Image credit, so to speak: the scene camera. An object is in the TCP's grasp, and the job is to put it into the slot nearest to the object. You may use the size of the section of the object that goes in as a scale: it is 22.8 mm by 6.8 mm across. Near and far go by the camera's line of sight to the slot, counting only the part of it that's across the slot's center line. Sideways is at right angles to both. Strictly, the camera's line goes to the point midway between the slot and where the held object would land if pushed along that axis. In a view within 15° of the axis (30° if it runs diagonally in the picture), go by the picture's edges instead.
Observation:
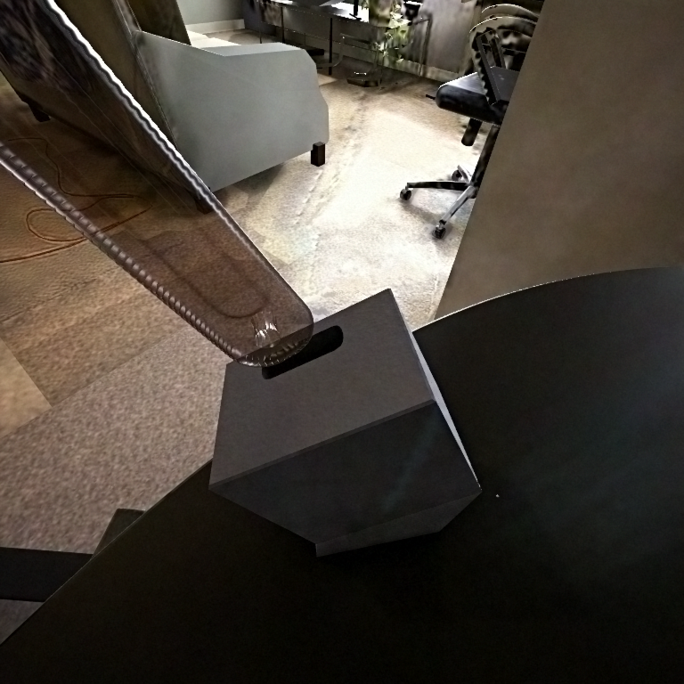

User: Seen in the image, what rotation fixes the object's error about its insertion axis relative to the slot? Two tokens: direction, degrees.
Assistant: clockwise 7
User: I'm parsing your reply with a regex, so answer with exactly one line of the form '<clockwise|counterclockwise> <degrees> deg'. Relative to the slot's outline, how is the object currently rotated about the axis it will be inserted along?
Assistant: counterclockwise 7 deg
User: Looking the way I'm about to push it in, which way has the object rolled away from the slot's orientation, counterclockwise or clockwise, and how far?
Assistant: Counterclockwise, 7°.
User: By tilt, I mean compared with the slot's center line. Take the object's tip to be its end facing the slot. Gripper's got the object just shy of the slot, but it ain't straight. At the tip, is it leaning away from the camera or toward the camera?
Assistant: Away
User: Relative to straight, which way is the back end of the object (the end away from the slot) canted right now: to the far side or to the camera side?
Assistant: Camera side
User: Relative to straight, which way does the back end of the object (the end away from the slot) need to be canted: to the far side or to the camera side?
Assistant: Far side
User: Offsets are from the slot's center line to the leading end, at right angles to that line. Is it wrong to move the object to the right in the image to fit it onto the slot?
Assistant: No
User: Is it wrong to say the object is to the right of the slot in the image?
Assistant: Yes
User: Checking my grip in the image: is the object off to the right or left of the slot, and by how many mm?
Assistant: Left, 2.2 mm
